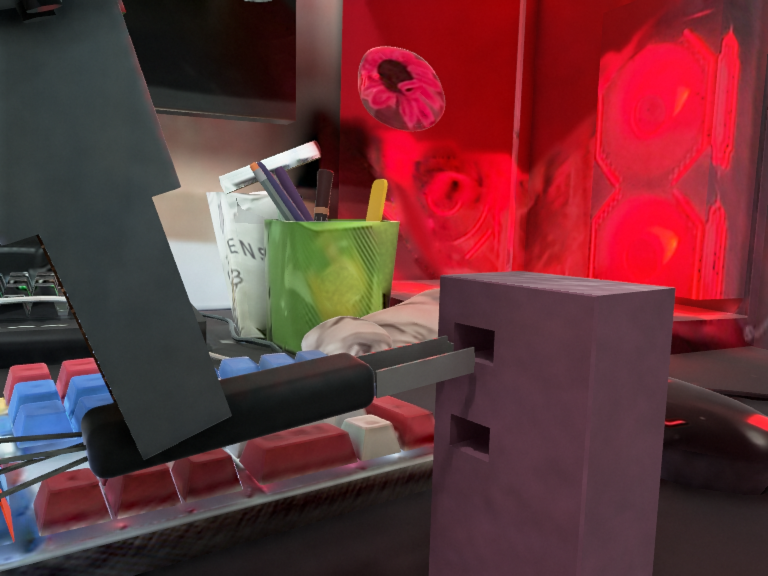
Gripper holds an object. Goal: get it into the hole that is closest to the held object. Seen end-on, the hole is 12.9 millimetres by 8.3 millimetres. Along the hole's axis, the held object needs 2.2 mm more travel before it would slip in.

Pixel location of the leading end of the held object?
[461, 353]
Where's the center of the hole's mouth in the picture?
[473, 343]
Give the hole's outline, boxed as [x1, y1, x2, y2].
[453, 322, 494, 366]
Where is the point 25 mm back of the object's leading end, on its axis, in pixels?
[370, 375]
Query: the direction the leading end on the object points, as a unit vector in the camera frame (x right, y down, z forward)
[0.85, -0.14, 0.50]
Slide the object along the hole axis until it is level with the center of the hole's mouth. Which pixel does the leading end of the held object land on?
[467, 351]
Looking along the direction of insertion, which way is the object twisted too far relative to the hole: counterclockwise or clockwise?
clockwise
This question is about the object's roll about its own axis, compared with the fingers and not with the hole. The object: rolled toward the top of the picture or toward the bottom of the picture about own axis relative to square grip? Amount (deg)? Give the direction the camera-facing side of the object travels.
up, 1°
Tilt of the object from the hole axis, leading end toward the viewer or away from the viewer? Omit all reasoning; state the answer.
toward
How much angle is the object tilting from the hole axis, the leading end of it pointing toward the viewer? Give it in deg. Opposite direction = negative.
9
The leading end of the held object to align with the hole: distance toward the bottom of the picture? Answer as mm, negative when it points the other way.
-1.7
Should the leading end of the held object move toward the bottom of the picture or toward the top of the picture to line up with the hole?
up
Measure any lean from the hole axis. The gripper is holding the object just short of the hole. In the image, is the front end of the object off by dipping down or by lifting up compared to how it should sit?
up
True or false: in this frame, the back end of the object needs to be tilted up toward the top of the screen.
True
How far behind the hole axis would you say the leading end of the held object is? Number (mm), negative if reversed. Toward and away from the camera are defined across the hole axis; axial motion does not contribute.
2.2
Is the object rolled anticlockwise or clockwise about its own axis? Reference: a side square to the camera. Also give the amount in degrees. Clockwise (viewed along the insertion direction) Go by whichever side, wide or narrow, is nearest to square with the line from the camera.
clockwise, 25°
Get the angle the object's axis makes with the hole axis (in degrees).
10°
